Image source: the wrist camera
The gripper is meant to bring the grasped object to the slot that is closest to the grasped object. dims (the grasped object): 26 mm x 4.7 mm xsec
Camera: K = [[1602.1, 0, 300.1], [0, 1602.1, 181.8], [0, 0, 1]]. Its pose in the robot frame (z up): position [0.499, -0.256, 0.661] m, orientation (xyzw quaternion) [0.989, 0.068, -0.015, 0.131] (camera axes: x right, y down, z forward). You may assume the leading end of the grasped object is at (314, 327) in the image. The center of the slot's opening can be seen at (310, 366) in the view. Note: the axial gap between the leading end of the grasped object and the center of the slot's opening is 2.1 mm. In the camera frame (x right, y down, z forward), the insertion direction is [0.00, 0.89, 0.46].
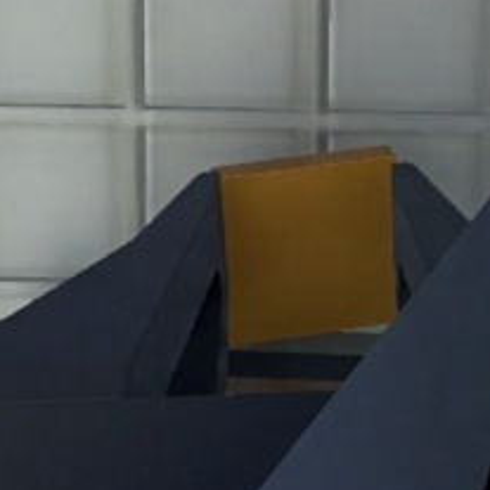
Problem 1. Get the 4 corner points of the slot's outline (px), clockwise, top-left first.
(214, 349), (410, 356), (410, 384), (209, 376)
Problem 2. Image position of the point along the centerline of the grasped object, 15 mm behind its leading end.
(307, 233)
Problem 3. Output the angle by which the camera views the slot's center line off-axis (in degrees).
56
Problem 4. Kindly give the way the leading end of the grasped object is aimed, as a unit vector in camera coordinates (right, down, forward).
[0.07, 0.91, 0.41]
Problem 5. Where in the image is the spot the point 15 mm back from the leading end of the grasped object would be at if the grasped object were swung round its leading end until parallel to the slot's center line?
(315, 236)
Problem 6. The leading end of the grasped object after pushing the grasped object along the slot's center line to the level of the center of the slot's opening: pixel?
(314, 339)
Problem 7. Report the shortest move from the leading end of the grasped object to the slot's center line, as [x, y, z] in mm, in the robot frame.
[0.0, -1.5, 6.8]
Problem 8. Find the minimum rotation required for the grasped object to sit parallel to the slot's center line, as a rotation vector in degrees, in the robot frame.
[3, 1, -4]
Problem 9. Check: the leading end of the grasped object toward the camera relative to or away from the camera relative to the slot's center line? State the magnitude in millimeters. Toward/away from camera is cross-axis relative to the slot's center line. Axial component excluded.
7 mm away
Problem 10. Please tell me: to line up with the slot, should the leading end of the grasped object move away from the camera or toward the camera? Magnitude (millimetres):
7 mm toward
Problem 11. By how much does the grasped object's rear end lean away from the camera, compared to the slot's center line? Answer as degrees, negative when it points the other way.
3
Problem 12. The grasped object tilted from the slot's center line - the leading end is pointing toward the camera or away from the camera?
toward
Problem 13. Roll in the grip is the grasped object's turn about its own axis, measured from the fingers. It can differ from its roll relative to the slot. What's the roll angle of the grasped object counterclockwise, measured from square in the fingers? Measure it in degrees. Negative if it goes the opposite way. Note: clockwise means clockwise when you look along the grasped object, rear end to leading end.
10
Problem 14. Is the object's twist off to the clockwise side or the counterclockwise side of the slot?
counterclockwise
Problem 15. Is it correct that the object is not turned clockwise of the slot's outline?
Yes
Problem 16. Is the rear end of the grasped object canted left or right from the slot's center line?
left
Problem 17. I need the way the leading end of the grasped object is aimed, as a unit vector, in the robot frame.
[0.19, -0.97, -0.16]
